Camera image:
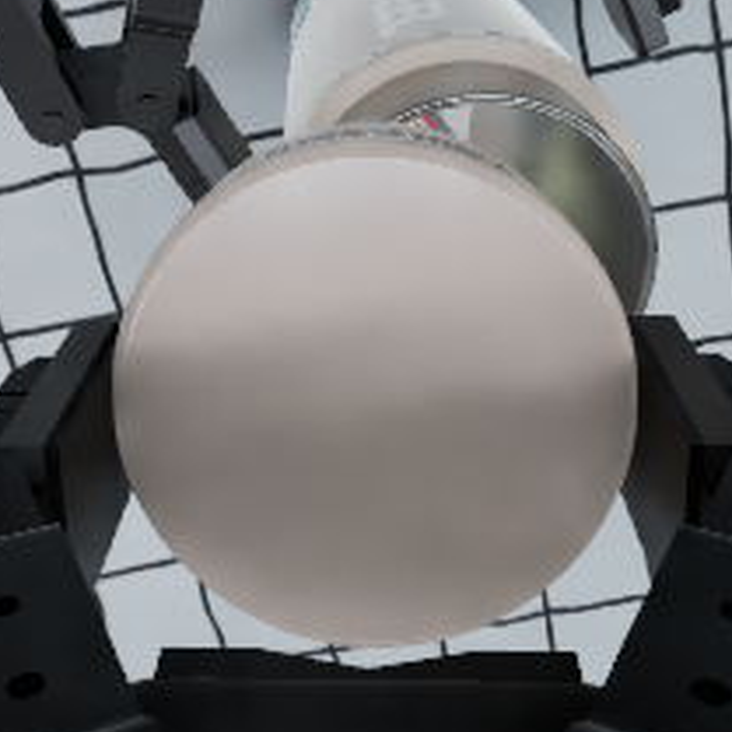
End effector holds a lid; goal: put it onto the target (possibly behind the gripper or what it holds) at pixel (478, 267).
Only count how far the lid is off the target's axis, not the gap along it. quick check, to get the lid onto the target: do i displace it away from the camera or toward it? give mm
toward the camera, 1.0 mm
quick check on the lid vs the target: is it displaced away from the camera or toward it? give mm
away from the camera, 1.0 mm
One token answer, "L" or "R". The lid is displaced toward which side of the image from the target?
L
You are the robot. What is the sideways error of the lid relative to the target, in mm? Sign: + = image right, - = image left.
-17.5 mm
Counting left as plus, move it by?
-17.5 mm
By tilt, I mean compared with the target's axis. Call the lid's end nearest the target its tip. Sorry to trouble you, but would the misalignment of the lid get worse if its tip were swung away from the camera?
Yes
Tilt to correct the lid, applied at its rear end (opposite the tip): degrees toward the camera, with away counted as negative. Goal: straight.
-12.4°
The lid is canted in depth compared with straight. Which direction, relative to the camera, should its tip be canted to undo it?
Toward the camera
